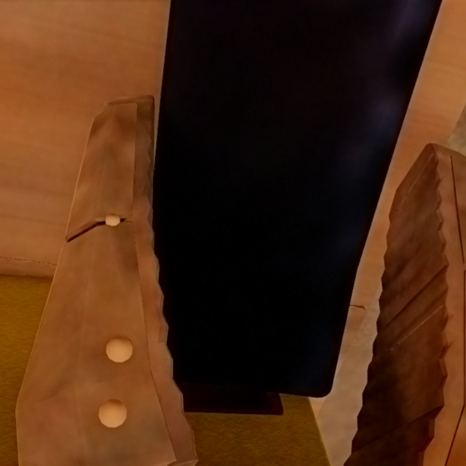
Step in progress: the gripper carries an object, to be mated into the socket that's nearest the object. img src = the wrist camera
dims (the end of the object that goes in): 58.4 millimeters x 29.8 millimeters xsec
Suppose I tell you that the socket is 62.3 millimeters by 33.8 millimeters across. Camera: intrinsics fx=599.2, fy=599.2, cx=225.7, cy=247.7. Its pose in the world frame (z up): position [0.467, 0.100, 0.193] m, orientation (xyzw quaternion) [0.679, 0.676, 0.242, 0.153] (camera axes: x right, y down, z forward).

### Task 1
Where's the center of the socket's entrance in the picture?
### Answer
(173, 368)
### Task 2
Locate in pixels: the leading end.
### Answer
(232, 361)
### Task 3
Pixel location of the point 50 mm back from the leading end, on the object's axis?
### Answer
(261, 216)
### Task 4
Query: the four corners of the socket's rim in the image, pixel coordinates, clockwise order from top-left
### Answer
(81, 329), (256, 340), (273, 410), (72, 403)
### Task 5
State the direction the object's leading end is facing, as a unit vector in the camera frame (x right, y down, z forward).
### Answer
[-0.16, 0.90, 0.41]
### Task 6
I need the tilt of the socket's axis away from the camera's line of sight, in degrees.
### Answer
47°
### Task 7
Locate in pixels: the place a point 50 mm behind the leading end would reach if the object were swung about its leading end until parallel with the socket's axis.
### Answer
(266, 225)
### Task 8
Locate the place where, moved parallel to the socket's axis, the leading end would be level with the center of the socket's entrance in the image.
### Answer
(226, 386)
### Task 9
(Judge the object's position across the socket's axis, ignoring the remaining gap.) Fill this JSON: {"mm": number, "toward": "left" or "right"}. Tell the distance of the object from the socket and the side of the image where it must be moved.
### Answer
{"mm": 18.3, "toward": "left"}
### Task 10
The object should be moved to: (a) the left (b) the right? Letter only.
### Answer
a
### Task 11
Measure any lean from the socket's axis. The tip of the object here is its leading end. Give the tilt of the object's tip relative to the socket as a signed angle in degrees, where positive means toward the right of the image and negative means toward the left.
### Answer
+2°
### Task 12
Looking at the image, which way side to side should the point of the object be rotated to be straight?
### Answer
Left
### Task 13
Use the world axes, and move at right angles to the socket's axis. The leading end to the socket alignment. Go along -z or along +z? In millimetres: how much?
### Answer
-z, 7.0 mm
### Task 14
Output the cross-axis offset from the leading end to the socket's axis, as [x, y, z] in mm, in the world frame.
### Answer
[-2.6, -16.9, -7.0]
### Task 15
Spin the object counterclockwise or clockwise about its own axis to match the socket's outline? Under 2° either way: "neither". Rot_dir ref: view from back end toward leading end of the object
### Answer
Counterclockwise
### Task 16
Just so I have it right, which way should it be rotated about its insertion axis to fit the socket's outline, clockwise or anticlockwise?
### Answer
Anticlockwise
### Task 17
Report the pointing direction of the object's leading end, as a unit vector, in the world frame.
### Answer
[0.98, -0.14, 0.12]
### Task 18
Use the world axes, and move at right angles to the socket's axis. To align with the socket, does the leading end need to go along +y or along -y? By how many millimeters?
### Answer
-y, 16.9 mm
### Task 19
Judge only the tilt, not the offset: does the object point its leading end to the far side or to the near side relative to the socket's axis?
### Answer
Near side
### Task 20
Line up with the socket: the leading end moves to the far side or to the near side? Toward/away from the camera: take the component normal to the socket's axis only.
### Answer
Far side
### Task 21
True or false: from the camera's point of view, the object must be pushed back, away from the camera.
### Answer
True
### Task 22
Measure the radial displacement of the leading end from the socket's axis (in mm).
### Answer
18.5 mm
